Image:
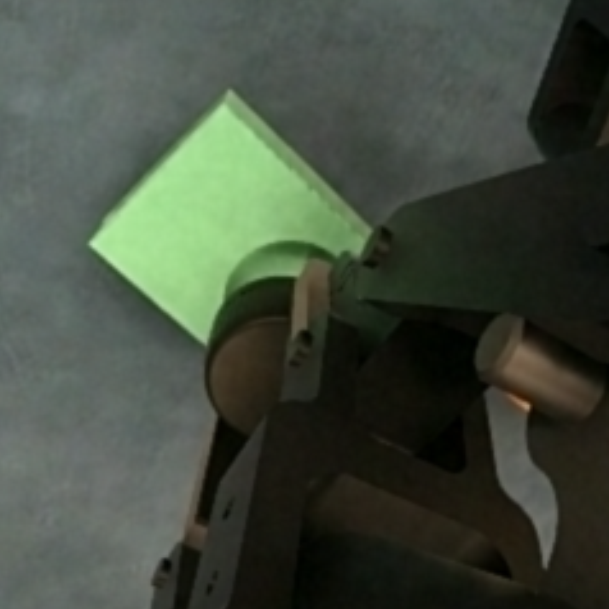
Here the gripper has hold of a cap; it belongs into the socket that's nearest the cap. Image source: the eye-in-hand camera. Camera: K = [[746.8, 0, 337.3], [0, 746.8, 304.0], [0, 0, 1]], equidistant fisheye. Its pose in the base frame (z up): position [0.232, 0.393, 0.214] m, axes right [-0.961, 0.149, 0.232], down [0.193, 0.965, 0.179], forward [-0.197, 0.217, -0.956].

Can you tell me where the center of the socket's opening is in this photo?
(290, 303)
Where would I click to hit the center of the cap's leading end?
(281, 340)
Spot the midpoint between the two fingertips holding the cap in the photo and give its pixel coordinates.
(305, 383)
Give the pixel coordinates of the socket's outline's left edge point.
(223, 304)
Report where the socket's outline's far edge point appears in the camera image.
(291, 362)
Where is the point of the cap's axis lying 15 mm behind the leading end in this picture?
(280, 379)
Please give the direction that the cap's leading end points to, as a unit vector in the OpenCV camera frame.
[-0.05, -0.43, 0.90]
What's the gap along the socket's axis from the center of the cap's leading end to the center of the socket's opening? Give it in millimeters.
20.9 mm
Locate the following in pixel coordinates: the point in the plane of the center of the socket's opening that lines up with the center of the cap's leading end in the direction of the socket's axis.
(281, 297)
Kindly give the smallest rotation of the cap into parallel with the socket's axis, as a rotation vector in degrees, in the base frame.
[0, -1, 0]
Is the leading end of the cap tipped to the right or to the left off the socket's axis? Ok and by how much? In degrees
right, 1 degree
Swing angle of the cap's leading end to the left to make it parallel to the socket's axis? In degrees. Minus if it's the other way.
1
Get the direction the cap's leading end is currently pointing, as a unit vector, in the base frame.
[-0.21, -0.23, -0.95]
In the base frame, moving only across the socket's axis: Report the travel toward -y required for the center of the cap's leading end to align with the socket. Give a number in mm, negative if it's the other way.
-1.9
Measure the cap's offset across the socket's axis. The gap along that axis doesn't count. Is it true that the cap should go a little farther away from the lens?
Yes
